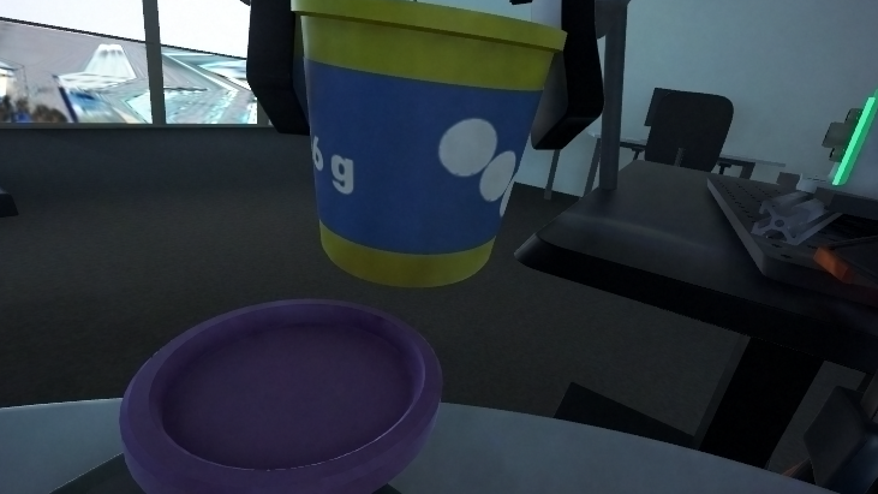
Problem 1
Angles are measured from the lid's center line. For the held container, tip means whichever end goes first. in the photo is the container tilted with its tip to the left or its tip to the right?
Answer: right

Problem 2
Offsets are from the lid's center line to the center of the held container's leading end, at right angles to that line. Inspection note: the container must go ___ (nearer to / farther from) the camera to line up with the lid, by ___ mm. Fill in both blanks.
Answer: Nearer to, 23.3 mm

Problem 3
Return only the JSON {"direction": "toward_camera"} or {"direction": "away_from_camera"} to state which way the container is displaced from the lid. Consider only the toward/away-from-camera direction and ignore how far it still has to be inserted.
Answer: {"direction": "away_from_camera"}

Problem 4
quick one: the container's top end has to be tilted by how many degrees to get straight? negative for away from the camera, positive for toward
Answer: -6°

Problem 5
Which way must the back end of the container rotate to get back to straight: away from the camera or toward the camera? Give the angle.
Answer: Away from the camera, 6°

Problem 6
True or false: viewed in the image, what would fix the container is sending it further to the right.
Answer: False

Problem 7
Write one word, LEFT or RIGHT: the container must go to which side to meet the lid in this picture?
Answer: LEFT
